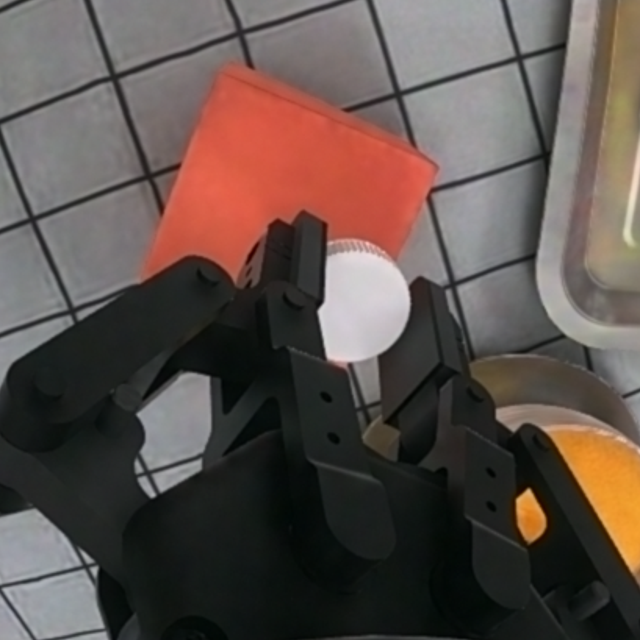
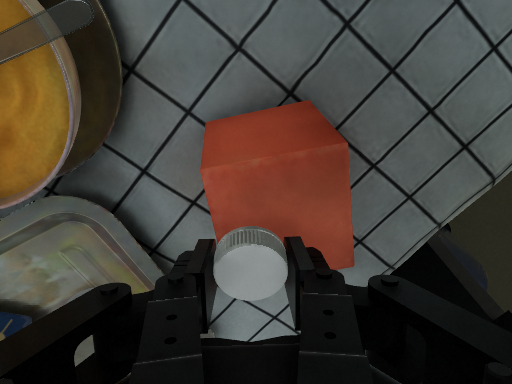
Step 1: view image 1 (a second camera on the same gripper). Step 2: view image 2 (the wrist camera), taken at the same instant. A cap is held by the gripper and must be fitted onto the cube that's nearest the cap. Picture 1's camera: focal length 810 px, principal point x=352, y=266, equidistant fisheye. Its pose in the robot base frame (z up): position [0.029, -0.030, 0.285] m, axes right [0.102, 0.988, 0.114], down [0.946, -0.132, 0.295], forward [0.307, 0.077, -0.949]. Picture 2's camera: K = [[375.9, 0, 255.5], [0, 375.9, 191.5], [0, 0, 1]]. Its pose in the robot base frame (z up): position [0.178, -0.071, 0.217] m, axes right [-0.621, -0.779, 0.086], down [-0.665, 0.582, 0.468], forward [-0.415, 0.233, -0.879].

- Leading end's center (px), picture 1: x=344, y=292
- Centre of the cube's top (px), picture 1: x=281, y=234
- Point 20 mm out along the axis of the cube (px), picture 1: x=284, y=254
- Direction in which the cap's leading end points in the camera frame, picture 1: [-0.16, -0.32, 0.93]
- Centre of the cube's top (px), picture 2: x=284, y=222
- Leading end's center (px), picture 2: x=250, y=254
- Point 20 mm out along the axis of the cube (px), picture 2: x=291, y=247
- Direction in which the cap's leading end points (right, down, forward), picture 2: [-0.03, -0.48, 0.88]
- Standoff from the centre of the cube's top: 23 mm
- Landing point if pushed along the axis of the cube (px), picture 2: x=246, y=224
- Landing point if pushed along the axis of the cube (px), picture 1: x=335, y=265
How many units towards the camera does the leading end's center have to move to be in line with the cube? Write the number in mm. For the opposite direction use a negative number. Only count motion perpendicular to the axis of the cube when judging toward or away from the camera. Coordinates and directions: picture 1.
12
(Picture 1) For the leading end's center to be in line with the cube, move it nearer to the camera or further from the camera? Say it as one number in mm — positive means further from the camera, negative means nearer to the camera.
-12
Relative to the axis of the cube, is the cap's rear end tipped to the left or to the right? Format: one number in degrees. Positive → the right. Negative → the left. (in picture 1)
2.5
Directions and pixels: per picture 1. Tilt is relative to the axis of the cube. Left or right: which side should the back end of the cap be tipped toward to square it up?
Left
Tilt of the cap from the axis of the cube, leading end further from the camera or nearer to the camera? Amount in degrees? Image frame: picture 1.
Nearer, 1.9 degrees
